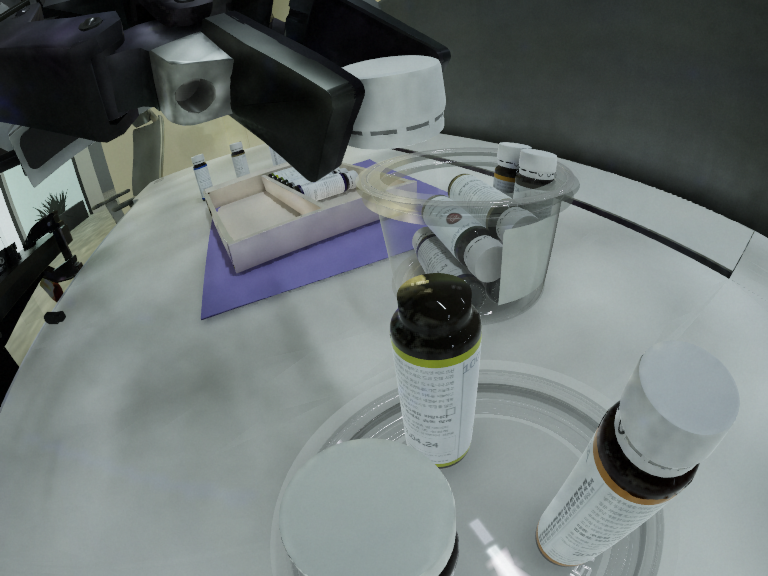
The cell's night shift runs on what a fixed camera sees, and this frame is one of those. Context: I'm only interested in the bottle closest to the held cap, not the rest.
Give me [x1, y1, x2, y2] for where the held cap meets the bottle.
[270, 30, 700, 460]
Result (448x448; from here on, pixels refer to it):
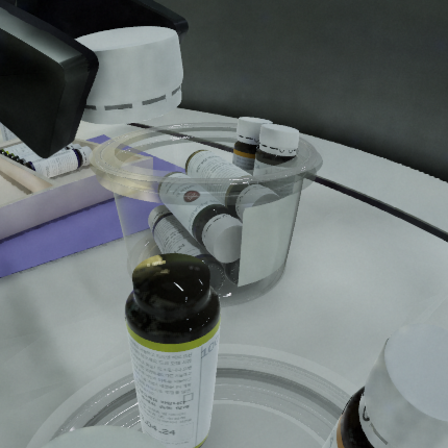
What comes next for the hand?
Swing the held cap's top 13° away from the camera, pivoting on its bottom. Shift the held cap 5.7 mm right and 2.0 mm towards the camera. Then guide it straight on.
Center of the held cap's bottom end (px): (127, 103)
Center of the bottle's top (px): (171, 273)
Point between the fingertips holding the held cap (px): (121, 85)
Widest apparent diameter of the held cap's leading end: 107 px
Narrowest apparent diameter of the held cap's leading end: 36 px
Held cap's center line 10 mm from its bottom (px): (120, 54)
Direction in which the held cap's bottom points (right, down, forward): [0.15, 0.68, 0.72]
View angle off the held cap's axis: 70°
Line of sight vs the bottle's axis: 56°
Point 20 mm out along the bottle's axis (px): (165, 192)
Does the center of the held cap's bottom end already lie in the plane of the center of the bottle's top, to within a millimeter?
No
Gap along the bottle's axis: 38.7 mm
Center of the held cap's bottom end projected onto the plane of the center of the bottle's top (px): (146, 270)
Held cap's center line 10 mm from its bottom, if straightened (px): (121, 53)
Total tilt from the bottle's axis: 13°
